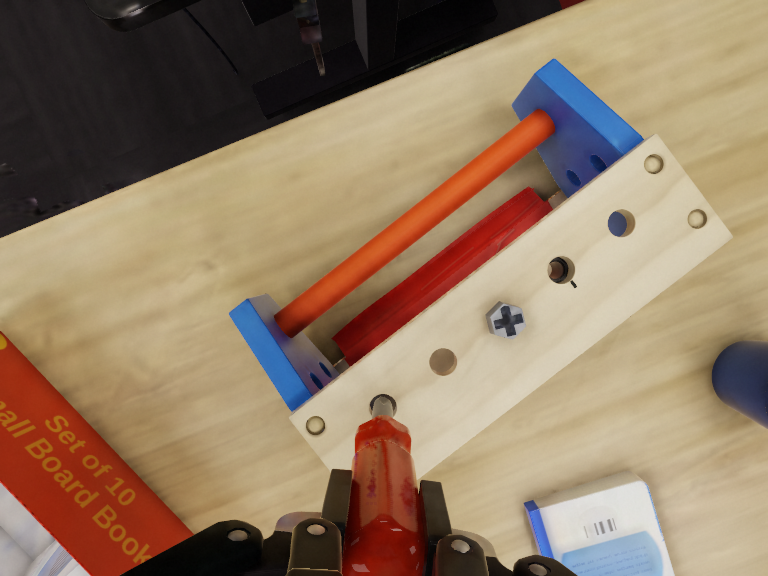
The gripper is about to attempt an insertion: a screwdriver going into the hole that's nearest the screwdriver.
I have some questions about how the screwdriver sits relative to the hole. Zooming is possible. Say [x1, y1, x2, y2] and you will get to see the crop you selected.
[340, 350, 440, 450]
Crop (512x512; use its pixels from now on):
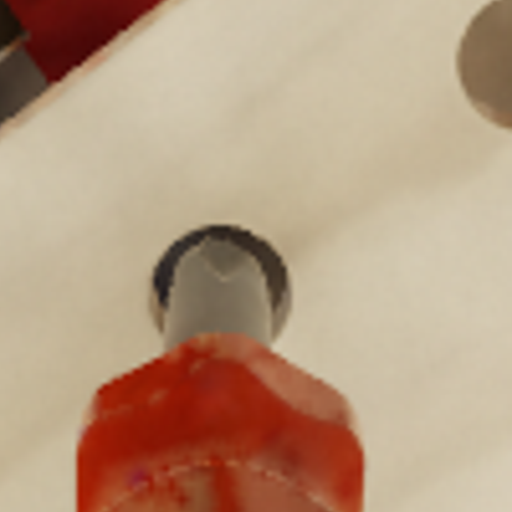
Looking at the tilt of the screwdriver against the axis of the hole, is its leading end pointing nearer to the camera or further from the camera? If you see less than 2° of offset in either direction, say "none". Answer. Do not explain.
Nearer
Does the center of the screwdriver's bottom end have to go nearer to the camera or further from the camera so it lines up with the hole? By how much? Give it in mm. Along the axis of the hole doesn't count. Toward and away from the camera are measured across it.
5 mm further
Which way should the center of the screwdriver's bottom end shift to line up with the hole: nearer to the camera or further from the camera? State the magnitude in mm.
5 mm further
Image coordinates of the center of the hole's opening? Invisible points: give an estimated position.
(221, 295)
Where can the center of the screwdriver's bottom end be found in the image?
(217, 255)
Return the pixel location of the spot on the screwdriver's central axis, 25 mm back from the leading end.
(217, 347)
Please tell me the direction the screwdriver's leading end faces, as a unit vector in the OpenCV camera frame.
[-0.01, -0.13, 0.99]
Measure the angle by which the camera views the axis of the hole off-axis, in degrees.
16
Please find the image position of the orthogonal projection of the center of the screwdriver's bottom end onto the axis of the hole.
(221, 301)
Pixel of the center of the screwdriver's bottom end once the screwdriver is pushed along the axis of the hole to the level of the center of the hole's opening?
(216, 249)
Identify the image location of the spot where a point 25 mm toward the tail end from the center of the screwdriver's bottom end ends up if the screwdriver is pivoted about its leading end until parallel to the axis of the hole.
(218, 325)
